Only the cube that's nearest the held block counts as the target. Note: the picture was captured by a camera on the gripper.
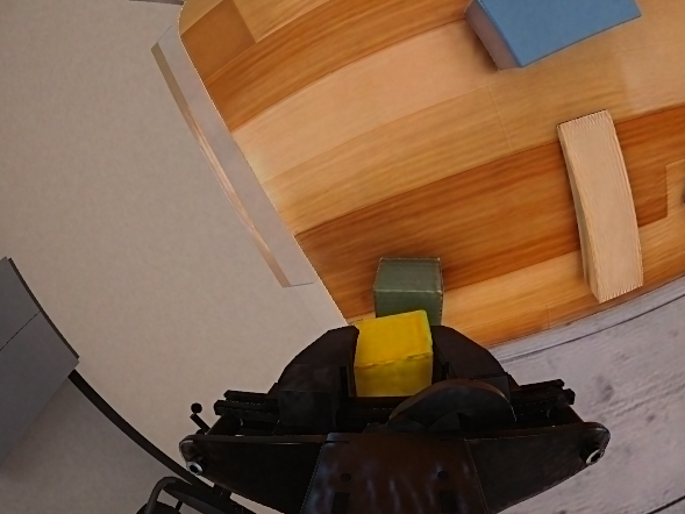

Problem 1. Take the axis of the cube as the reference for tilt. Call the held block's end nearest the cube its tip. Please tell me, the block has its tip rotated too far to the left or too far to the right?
Too far to the left.
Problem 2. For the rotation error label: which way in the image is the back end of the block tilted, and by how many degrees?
Right, 5°
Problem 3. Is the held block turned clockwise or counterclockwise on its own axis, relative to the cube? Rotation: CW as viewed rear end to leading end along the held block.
Counterclockwise
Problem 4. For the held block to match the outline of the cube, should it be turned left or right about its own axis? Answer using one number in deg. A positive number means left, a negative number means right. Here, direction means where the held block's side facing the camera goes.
-9
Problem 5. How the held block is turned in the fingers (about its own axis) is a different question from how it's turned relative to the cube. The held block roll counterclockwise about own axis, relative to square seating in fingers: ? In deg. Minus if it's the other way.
9
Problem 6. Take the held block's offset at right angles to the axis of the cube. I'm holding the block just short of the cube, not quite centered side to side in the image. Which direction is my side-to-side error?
Leftward.
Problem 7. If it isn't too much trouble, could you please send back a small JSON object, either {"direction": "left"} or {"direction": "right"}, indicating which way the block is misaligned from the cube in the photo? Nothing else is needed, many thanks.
{"direction": "left"}
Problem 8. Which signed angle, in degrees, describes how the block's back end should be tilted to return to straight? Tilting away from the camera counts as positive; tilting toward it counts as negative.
+9°
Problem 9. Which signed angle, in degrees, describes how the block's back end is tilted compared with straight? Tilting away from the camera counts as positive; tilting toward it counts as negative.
-9°
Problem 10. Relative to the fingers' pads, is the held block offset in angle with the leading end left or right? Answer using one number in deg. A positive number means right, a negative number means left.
0
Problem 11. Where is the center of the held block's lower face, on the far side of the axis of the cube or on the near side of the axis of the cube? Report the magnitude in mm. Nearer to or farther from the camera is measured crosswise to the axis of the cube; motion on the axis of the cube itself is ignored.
0.9 mm to the far side
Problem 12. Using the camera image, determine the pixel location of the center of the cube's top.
(408, 318)
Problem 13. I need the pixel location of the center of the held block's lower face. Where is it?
(395, 344)
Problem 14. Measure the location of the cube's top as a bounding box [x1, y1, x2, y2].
[372, 290, 444, 341]
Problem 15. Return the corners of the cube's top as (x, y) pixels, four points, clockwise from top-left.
(372, 290), (444, 291), (440, 341), (376, 340)
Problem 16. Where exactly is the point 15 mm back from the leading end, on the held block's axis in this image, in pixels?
(396, 367)
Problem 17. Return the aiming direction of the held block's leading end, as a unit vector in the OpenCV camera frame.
[0.08, -0.37, 0.93]
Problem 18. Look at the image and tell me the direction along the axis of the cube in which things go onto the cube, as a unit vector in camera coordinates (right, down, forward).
[0.17, -0.51, 0.84]
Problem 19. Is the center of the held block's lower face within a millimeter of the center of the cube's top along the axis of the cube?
No
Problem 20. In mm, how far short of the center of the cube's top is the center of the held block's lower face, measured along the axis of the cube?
16.0 mm
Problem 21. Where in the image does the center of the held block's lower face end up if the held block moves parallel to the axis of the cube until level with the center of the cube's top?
(397, 318)
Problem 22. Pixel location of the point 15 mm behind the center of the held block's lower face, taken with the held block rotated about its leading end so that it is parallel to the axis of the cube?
(391, 372)
